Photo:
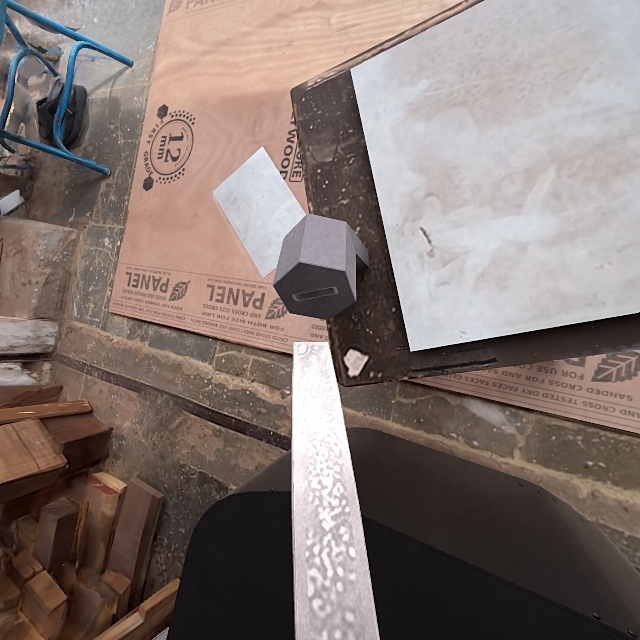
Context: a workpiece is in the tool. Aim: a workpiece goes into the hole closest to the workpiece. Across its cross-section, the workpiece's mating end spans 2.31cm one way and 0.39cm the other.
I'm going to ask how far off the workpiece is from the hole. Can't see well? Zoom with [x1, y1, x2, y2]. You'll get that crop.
[170, 250, 400, 480]
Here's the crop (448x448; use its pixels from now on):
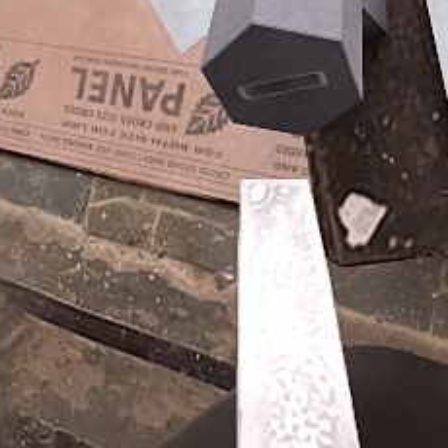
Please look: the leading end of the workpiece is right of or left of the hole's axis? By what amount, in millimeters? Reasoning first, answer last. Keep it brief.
Leading end at (274, 181), hole at (282, 85)
Gap along the axis ≈ 31.8 mm
Pushed straight in, it lands at (283, 100)
Its miss has a component of 2.8 px right
Scale that way ≈ 3.2 px/mm
Offset = 2.8 / 3.2 = 0.9 mm
=> right, 0.9 mm
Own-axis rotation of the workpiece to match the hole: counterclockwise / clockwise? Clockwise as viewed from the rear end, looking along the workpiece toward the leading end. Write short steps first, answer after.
Across its leading end, its midline runs from (239, 181) to (308, 182)
Matched to the hole, that would run from (242, 190) to (307, 173)
So it's rolled about 27° clockwise
=> counterclockwise
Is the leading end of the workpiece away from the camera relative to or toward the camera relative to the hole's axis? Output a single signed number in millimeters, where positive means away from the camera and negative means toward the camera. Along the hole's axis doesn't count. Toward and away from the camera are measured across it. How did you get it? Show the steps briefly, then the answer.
Leading end at (274, 181), hole at (282, 85)
Gap along the axis ≈ 31.8 mm
Pushed straight in, it lands at (283, 100)
Its miss has a component of 14.2 px away from the camera
Scale that way ≈ 2.21 px/mm
Offset = 14.2 / 2.21 = 6.4 mm
=> 6.4
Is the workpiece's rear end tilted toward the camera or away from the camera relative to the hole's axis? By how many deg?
away, 1°
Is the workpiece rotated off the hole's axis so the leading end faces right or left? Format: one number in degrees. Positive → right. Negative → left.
-10
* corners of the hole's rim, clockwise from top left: (242, 87), (317, 72), (322, 84), (248, 98)
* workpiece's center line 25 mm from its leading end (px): (282, 262)
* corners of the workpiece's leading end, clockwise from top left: (240, 178), (309, 179), (307, 184), (239, 184)
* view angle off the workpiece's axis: 57°
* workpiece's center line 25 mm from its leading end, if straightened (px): (266, 261)
